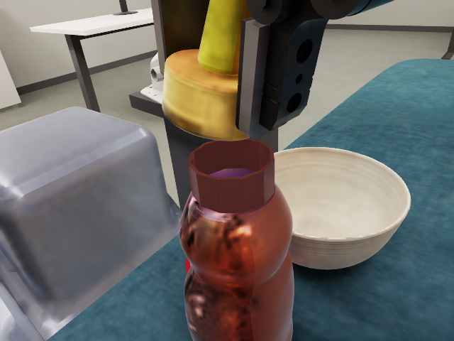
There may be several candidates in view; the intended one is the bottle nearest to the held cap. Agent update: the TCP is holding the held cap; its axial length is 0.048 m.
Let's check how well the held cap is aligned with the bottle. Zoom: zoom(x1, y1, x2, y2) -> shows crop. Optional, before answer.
zoom(80, 0, 330, 250)
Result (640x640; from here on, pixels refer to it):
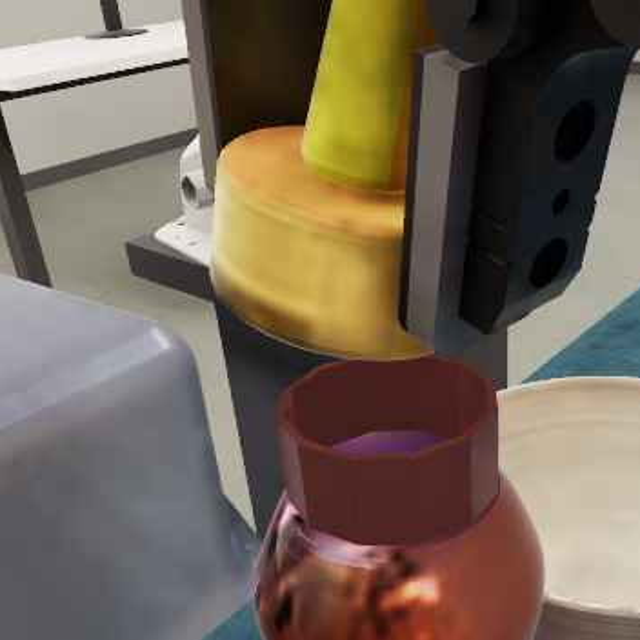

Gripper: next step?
Swing the held cap's back end 14.4° to the left and 5.8° away from the viewer, pivoting on its leading end. Shift the held cap 5.1 mm to the right and 6.0 mm toward the viewer. Then guide it straight on.
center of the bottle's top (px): x=386, y=399
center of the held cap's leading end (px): x=344, y=294
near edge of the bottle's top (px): x=393, y=458
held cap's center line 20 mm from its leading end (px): x=366, y=166
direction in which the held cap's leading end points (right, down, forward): [-0.18, 0.80, 0.58]
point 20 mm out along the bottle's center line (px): x=377, y=278
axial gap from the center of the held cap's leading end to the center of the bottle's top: 15.7 mm
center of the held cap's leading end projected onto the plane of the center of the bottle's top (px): x=353, y=384
